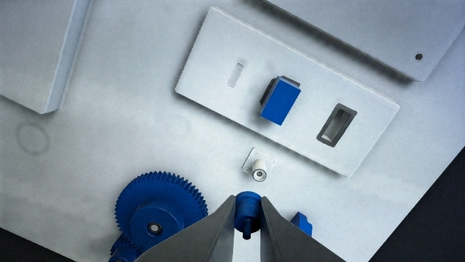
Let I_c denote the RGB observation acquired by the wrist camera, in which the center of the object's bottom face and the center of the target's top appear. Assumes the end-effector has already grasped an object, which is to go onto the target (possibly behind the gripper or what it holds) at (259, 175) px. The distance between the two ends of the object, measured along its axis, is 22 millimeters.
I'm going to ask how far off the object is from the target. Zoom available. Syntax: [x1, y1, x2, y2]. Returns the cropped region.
[200, 160, 300, 260]
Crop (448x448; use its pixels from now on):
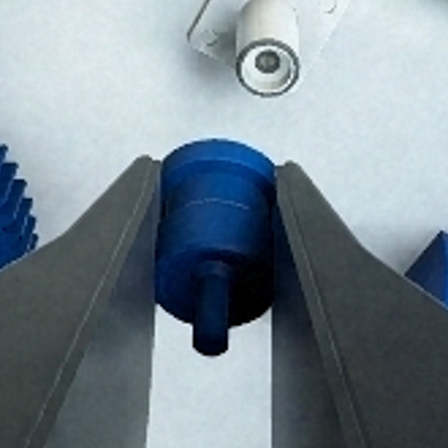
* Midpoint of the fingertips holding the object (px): (223, 213)
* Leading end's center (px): (218, 182)
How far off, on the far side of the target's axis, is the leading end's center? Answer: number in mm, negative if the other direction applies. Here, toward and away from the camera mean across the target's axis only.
2.6
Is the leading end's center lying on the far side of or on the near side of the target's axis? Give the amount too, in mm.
Far side, 2.6 mm
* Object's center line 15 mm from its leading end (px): (213, 289)
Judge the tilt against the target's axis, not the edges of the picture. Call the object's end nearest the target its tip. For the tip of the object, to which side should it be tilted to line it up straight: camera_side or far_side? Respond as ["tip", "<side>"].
["tip", "far_side"]
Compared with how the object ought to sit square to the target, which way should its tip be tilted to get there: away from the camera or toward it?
Away from the camera
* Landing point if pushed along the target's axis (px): (224, 86)
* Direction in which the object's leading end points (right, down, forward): [0.08, -0.54, 0.84]
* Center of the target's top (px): (267, 69)
